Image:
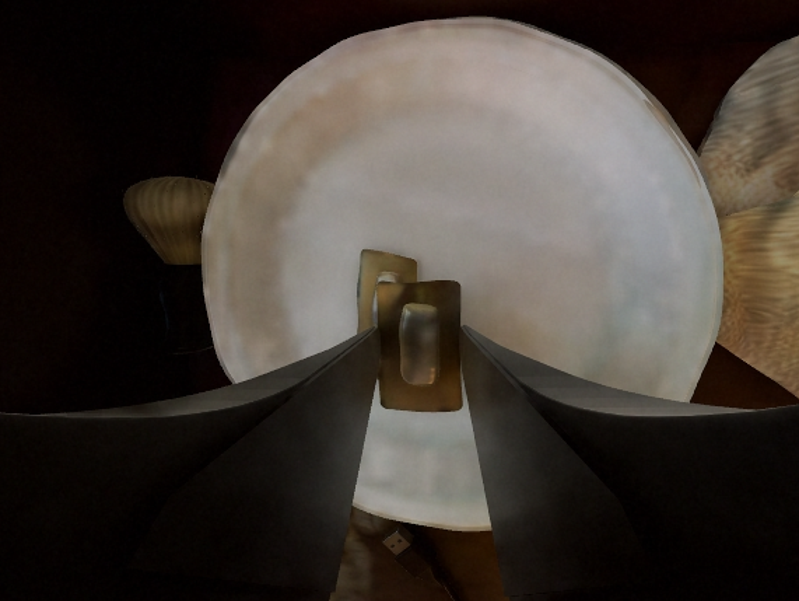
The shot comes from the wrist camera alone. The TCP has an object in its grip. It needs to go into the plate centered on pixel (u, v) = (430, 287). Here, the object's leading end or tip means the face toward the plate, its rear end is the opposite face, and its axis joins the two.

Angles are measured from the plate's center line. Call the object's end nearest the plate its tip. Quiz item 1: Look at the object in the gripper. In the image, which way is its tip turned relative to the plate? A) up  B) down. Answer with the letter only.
A
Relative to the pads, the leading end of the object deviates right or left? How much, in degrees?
Hard to tell from this view: somewhere between 8 degrees left and 20 degrees right. A closer look or another angle would help.
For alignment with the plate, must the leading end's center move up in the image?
Yes
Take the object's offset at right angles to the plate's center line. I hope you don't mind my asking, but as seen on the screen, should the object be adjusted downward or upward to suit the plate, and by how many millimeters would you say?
Upward, 23 mm
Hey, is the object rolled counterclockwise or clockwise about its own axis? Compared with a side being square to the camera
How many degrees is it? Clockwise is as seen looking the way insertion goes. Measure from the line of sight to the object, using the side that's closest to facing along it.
Counterclockwise, 6 degrees
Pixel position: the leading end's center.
(418, 347)
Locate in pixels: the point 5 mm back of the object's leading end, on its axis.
(418, 353)
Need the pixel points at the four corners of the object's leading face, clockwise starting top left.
(371, 280), (460, 277), (462, 410), (380, 411)
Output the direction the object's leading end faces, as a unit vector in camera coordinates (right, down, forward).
[0.04, -0.17, 0.98]
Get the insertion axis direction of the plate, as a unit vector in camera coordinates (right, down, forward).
[0.14, -0.02, 0.99]
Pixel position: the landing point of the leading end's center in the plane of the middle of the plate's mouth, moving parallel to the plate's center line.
(424, 333)
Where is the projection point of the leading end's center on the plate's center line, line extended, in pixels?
(426, 293)
